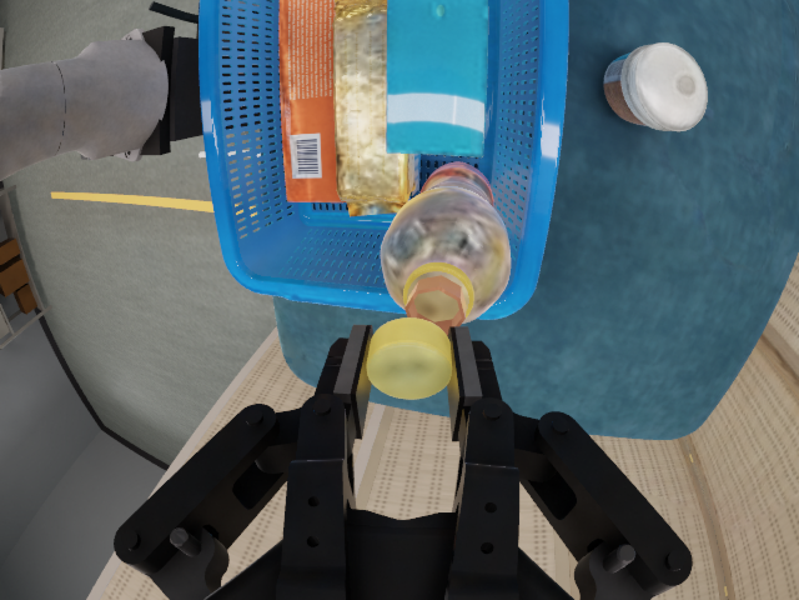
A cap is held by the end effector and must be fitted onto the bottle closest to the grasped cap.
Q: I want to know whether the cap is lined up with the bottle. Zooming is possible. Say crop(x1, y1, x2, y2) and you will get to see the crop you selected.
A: crop(350, 260, 510, 420)
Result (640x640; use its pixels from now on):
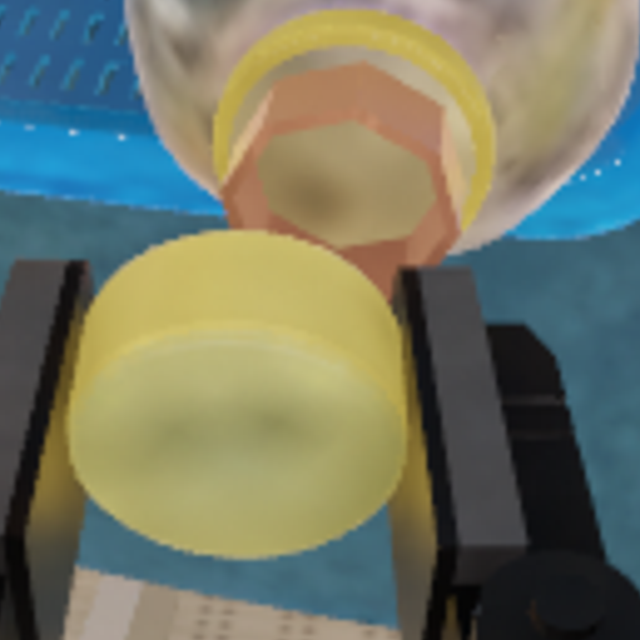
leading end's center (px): x=242, y=347
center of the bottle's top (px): x=340, y=214
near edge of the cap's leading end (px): x=271, y=225
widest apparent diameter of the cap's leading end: 318 px
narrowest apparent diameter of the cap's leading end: 230 px
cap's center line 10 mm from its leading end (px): x=237, y=427
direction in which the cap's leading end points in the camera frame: [0.07, -0.59, 0.80]
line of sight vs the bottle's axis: 33 deg
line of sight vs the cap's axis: 44 deg
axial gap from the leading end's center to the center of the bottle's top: 15.2 mm
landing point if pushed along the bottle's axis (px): x=268, y=255

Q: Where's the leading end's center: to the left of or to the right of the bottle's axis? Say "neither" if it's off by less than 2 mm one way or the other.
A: left

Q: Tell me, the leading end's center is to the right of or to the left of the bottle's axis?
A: left

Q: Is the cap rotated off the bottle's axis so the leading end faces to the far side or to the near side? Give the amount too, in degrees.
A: near side, 4 deg

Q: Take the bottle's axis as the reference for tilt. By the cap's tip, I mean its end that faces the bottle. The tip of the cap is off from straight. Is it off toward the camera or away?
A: toward

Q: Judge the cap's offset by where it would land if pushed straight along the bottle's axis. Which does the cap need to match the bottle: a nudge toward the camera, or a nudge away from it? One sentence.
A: It needs a nudge toward the camera.

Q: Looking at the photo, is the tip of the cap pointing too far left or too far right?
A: It's pointing too far left.

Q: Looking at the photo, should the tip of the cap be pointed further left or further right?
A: It should be pointed further right.
